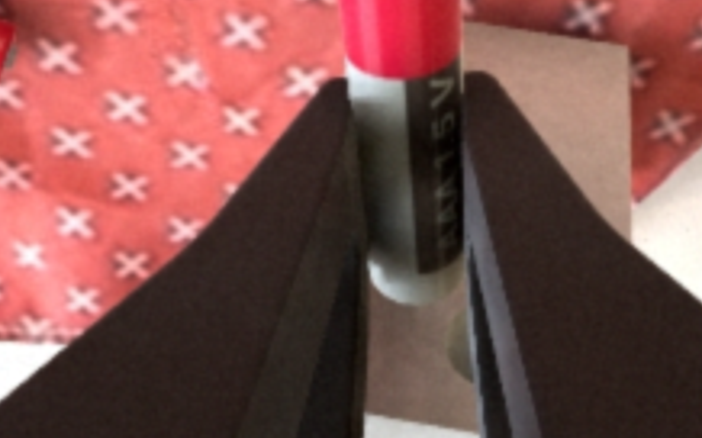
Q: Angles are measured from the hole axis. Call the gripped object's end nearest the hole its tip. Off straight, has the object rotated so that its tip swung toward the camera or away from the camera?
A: Toward the camera

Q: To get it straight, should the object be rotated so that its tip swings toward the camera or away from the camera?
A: Away from the camera

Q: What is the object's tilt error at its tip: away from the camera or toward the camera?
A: The tip is off by 3.3° toward the camera.

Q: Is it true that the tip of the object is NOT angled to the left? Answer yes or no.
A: yes

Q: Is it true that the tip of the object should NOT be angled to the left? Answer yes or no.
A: no

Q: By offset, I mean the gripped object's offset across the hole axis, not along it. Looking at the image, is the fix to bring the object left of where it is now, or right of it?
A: The fix is to bring it right.

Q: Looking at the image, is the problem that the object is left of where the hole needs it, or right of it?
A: It's left of it.
